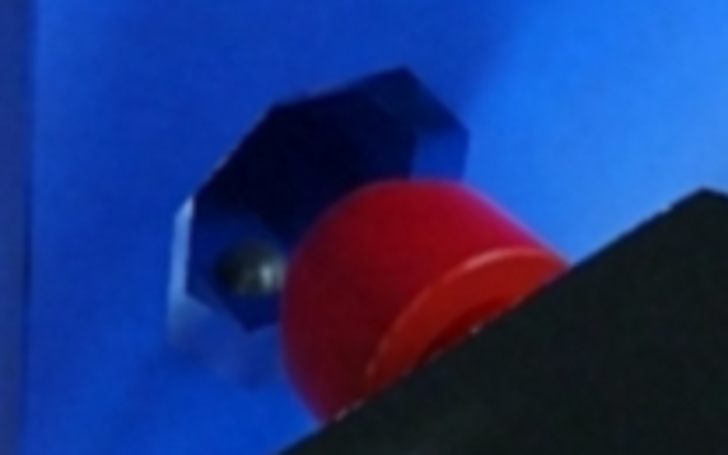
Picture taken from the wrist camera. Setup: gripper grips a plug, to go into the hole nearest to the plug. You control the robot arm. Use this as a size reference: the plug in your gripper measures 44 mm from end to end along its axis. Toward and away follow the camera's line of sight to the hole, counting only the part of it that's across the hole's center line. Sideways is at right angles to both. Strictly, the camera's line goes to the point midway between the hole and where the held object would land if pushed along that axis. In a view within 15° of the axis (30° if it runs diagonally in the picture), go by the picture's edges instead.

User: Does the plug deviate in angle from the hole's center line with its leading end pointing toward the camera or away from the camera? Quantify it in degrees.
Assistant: Away, 6°

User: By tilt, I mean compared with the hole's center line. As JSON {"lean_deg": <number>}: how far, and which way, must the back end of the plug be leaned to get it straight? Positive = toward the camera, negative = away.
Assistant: {"lean_deg": -6}

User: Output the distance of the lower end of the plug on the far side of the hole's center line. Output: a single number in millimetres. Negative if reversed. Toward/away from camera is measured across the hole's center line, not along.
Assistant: +0.5

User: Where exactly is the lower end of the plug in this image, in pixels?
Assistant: (367, 270)

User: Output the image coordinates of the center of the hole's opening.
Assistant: (325, 231)

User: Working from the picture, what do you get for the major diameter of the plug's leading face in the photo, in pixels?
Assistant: 224 px

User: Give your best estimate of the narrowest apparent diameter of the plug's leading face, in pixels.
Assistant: 158 px

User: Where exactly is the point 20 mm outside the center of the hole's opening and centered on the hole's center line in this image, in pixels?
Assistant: (534, 440)

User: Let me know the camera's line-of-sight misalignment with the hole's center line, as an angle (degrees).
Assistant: 49°

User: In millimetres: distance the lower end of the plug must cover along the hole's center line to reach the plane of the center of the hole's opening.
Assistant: 4.1 mm

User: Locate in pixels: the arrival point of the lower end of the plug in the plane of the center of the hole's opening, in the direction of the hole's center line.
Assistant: (330, 233)

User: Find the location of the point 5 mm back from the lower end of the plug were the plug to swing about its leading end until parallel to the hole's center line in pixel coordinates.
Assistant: (415, 318)

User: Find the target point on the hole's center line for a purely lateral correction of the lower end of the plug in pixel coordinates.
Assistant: (361, 268)

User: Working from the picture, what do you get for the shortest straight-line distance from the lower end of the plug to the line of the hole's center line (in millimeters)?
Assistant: 0.5 mm
